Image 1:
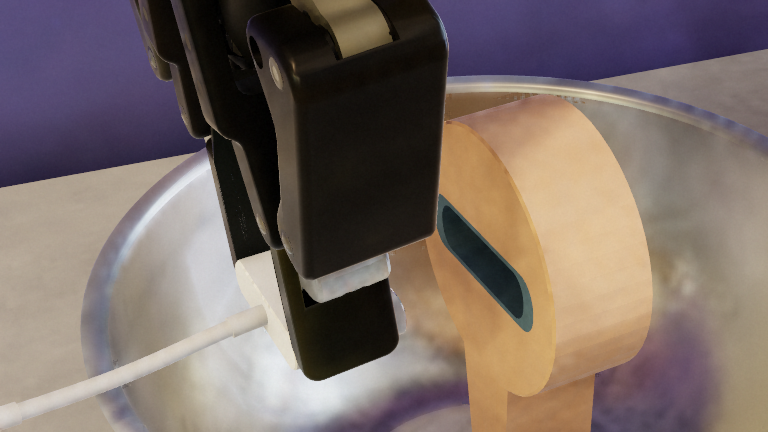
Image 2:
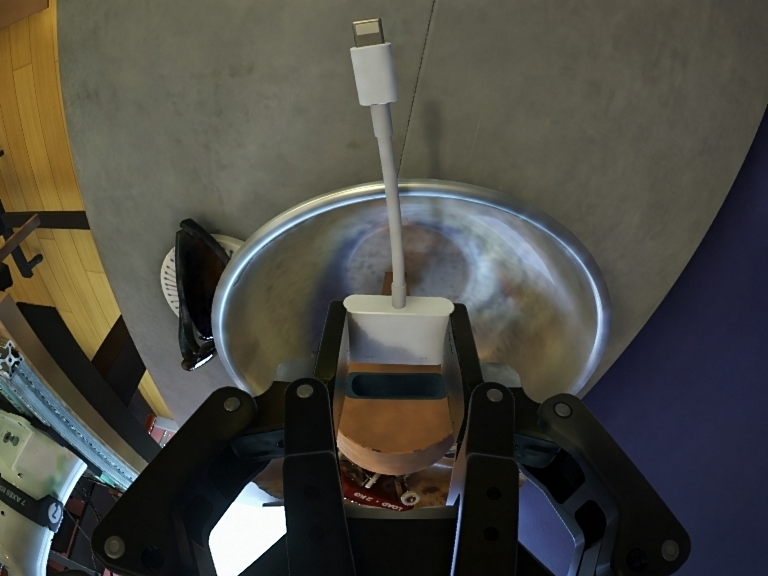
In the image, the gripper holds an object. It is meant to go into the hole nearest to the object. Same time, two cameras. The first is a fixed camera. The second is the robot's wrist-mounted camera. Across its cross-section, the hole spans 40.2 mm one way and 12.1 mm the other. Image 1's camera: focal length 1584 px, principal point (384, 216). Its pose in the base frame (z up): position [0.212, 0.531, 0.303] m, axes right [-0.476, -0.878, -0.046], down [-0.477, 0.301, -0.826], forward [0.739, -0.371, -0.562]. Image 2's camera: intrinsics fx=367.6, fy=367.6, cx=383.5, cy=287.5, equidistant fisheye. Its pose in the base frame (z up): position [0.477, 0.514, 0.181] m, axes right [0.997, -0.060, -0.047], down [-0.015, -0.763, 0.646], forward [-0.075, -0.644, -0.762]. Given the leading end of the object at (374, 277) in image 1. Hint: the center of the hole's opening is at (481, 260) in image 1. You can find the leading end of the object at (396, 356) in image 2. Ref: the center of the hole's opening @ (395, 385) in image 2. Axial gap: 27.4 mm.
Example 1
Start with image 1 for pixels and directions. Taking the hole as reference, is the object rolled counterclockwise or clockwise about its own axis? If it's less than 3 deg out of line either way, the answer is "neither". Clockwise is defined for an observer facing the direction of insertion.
neither
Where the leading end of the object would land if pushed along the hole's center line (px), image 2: (394, 394)

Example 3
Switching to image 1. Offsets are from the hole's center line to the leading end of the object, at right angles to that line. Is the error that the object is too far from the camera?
No

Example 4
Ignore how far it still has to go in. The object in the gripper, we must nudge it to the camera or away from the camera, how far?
Away from the camera, 3 mm.
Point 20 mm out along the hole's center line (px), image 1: (404, 284)

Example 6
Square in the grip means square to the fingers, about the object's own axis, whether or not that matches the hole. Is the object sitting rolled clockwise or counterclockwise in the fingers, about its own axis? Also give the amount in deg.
Clockwise, 0.8 deg
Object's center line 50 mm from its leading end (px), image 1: (163, 338)
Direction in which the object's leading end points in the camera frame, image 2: [-0.01, 0.75, 0.66]

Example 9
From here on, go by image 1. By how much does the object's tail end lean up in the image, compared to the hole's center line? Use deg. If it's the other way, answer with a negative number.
1.5
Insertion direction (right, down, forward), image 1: [0.90, -0.27, 0.33]
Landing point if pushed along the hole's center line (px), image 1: (481, 243)
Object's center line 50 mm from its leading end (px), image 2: (401, 250)

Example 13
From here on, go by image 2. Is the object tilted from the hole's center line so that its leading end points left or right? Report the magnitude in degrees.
Left, 0.8 deg
